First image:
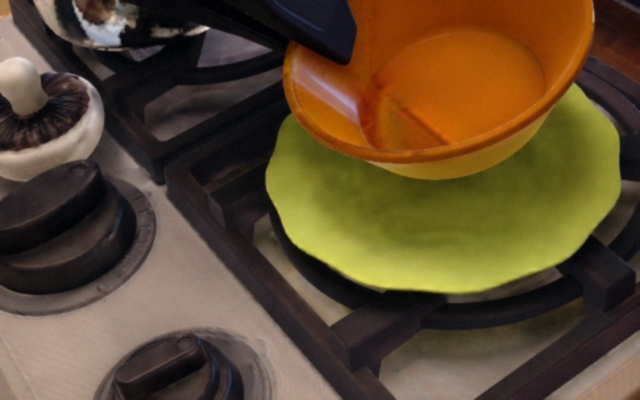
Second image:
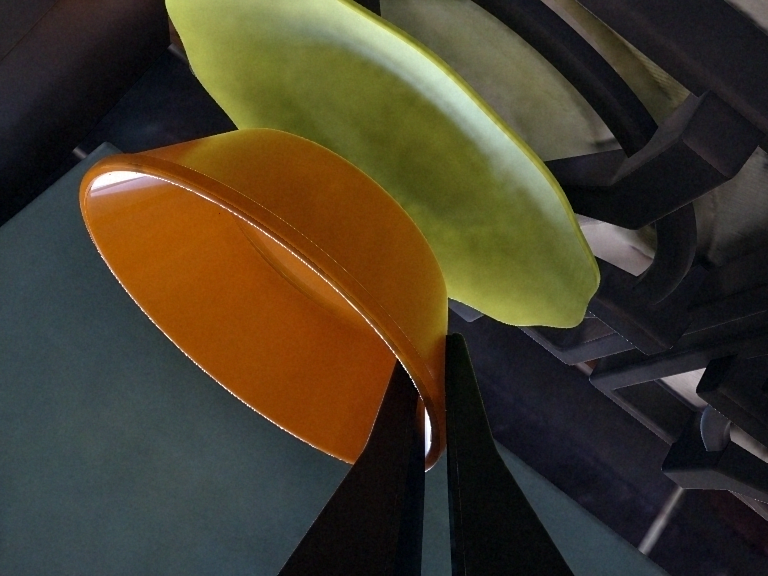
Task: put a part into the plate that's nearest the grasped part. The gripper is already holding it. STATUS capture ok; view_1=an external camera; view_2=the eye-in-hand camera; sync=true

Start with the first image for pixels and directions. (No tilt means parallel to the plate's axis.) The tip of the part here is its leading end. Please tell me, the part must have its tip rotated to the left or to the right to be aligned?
To the left.
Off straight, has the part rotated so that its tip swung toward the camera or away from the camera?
Away from the camera
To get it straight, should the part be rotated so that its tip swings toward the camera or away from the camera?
Toward the camera
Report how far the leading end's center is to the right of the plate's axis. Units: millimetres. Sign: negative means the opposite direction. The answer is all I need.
1
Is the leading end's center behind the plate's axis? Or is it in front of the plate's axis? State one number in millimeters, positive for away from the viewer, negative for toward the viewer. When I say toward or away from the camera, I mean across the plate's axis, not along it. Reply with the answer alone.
4
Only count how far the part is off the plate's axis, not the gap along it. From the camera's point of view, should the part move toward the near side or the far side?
Toward the near side.
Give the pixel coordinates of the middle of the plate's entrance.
[452, 153]
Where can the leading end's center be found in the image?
[451, 103]
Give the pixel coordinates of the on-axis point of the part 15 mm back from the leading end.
[440, 64]
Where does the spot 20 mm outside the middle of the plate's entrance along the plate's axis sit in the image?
[448, 98]
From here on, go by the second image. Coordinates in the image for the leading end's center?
[333, 233]
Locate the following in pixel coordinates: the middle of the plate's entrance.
[369, 164]
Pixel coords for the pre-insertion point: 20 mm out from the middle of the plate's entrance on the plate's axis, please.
[307, 241]
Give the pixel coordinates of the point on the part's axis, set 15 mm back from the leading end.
[288, 288]
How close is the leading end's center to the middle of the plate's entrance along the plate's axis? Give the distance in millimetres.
15 mm
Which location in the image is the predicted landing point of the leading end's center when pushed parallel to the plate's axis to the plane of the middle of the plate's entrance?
[377, 178]
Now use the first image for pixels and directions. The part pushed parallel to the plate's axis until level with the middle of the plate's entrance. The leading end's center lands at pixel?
[454, 143]
